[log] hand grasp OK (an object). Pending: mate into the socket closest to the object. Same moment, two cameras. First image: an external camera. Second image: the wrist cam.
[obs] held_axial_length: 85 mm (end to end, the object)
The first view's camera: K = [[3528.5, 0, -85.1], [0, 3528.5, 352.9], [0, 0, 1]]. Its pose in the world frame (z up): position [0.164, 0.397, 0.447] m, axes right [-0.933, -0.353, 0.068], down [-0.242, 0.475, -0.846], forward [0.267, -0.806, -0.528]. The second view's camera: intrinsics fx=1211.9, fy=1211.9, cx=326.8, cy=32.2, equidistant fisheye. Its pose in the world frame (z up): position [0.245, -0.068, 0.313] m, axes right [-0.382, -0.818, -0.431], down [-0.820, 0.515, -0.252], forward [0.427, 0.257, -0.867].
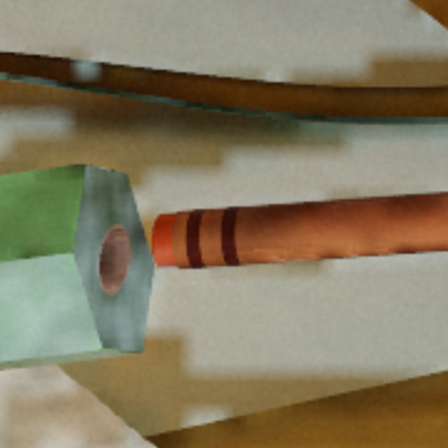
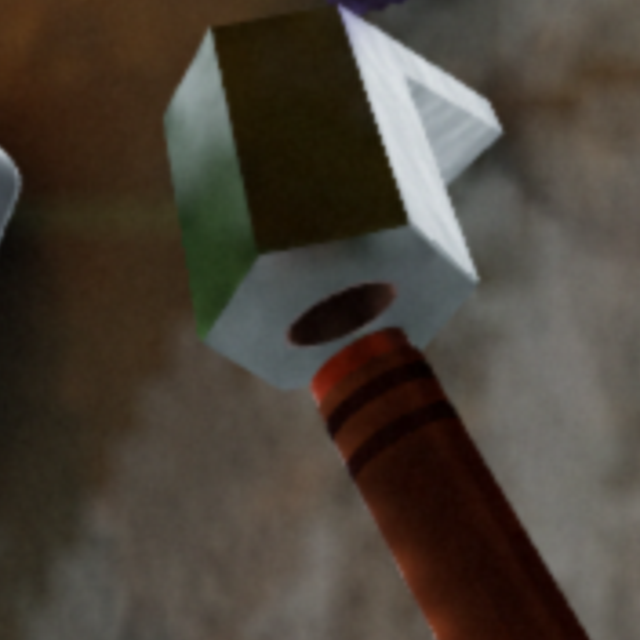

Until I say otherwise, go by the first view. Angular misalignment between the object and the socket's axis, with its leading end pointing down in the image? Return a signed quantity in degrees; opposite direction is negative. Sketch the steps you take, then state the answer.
Leading end at [156, 241]
30 mm back along its center line: [369, 226]
If it were straight, that would be at [359, 214]
The difference has a component of 13.1 px down in the image
At about 7.25 px/mm, that's 13.1 / 7.25 = 1.8 mm
Its tail end leans asin(1.8 / 30) = 3° that way, so its leading end points up in the image
Final answer: -3

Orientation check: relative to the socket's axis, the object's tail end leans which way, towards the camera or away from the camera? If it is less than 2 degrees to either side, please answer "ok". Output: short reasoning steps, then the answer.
If it were straight, the object would be seen about 68° from end-on
It's seen about 80° from end-on
Its tail end leans 80 - 68 = 12° away from the camera, so its leading end points towards the camera
Final answer: Away

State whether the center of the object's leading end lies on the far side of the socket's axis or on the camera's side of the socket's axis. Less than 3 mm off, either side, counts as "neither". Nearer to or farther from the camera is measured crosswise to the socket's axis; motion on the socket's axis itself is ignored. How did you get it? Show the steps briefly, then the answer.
The first view: leading end at [156, 241], socket at [114, 259]
The second view: leading end at [355, 356], socket at [341, 315]
Let g be the gap along the axis, d the offset away from the first view's camera, and s the offset downward in the first view
s ≈ -1.7 mm
In the first view it looks 6.2 mm out along the axis: 0.93 g + 0.38 d = 6.2
In the second view it looks 0.3 mm across the axis (right is positive): 1.0 d + 0.01 s = 0.3
Solving: g = 6.5 mm, d = 0.3 mm
Final answer: neither
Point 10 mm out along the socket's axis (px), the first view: [180, 250]
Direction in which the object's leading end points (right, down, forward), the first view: [-0.97, 0.06, 0.24]
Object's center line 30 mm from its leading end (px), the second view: [493, 609]
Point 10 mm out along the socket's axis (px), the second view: [362, 393]
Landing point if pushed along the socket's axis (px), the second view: [341, 305]
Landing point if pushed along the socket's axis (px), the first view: [114, 247]
